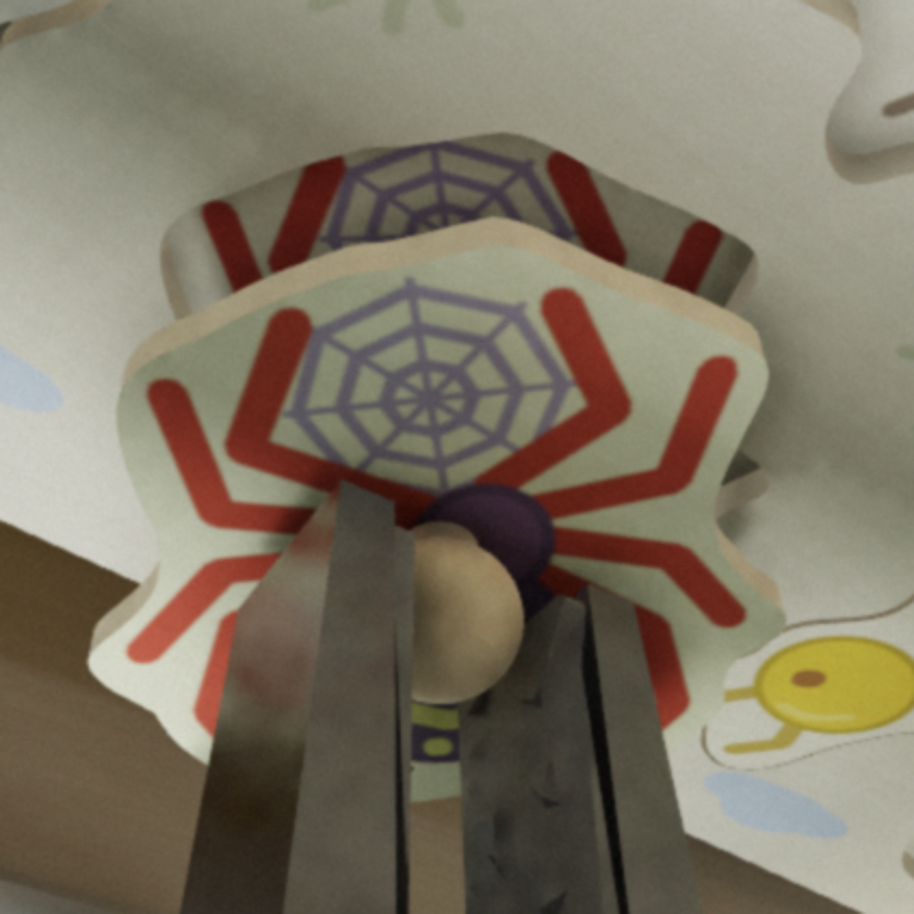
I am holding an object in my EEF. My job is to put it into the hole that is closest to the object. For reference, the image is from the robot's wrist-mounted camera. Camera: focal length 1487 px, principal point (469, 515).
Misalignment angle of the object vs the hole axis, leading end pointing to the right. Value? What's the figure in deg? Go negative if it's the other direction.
-6
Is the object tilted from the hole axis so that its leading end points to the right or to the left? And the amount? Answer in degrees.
Left, 6°
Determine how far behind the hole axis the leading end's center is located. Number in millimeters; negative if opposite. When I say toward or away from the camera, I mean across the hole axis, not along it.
-2.5
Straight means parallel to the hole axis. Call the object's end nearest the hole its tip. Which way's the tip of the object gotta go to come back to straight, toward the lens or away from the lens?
Toward
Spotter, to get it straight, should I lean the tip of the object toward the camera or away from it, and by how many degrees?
Toward the camera, 10°
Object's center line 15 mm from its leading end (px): (434, 697)
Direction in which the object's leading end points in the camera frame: [-0.03, -0.70, 0.72]
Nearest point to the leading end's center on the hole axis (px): (425, 572)
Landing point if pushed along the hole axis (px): (448, 405)
